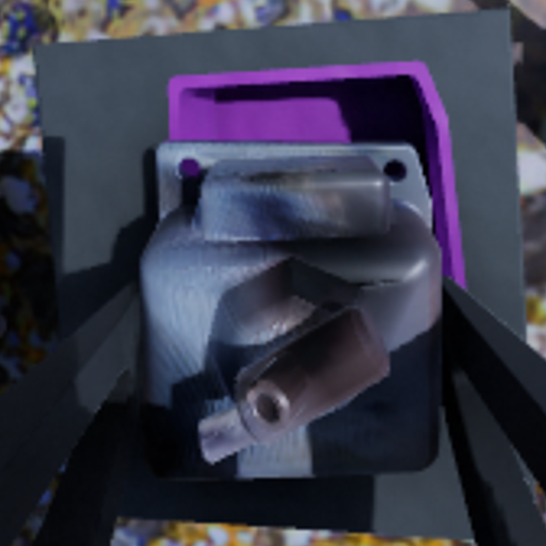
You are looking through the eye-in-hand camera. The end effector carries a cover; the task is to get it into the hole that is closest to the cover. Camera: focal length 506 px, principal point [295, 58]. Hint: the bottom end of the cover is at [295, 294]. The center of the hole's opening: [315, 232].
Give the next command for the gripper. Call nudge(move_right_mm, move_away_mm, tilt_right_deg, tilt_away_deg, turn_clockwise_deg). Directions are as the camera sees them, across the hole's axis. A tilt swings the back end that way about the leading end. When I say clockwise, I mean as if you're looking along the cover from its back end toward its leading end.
nudge(0.9, -12.1, -8, 2, -5)
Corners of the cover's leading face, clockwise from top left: [158, 138], [436, 141], [427, 444], [158, 442]
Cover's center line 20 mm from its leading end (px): [296, 352]
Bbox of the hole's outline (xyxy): [173, 72, 463, 382]
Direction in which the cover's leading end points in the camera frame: [-0.01, -0.05, 1.00]
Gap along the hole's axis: 6 mm
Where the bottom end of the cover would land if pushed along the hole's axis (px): [298, 280]
